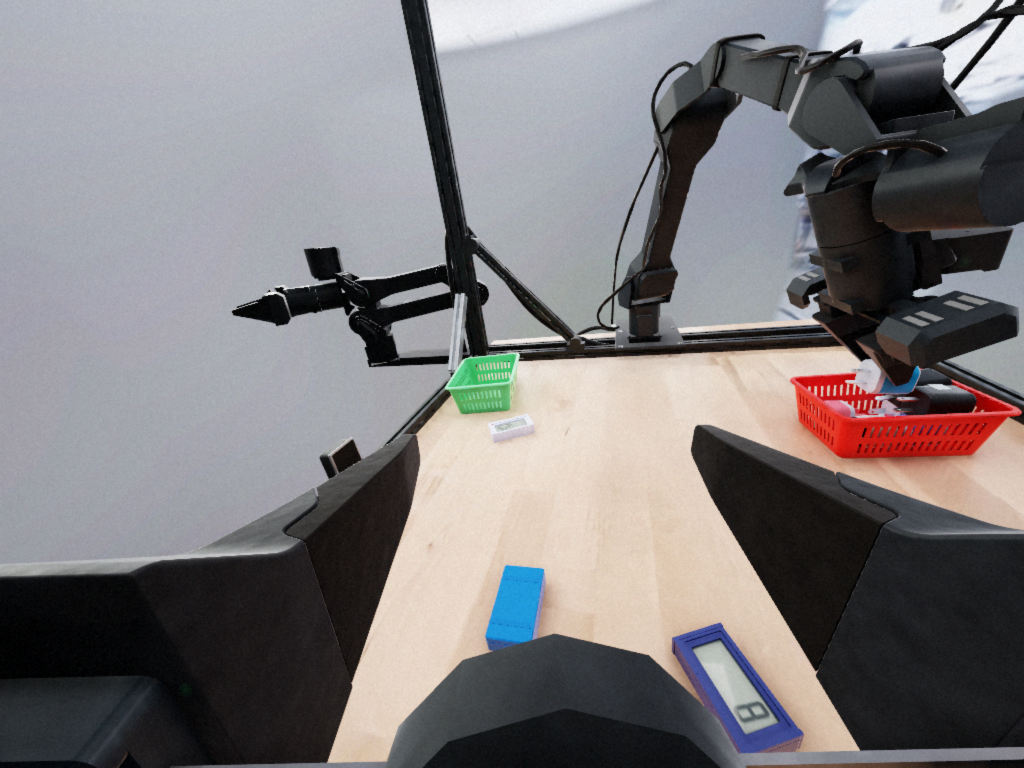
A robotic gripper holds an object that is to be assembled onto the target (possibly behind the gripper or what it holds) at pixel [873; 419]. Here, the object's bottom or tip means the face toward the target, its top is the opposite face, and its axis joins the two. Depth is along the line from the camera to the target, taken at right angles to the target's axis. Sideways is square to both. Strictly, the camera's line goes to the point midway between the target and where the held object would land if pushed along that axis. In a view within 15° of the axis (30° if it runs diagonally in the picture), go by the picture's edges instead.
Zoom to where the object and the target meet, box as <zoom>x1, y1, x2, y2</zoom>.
<zoom>830, 350, 930, 450</zoom>
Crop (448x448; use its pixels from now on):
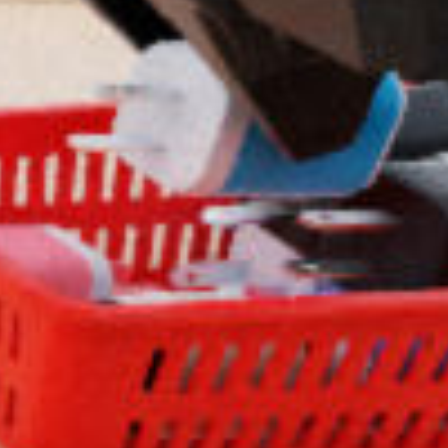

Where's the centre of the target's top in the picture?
x=193, y=310

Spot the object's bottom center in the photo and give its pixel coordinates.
x=229, y=181

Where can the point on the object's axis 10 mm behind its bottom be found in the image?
x=243, y=141

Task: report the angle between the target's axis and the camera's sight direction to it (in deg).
64°

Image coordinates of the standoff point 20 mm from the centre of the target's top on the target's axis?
x=214, y=234

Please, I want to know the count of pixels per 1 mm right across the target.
5.9

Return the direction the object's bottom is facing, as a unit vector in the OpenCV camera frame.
[0.10, 0.90, 0.42]

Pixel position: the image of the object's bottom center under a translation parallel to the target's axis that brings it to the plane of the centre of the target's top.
x=194, y=309
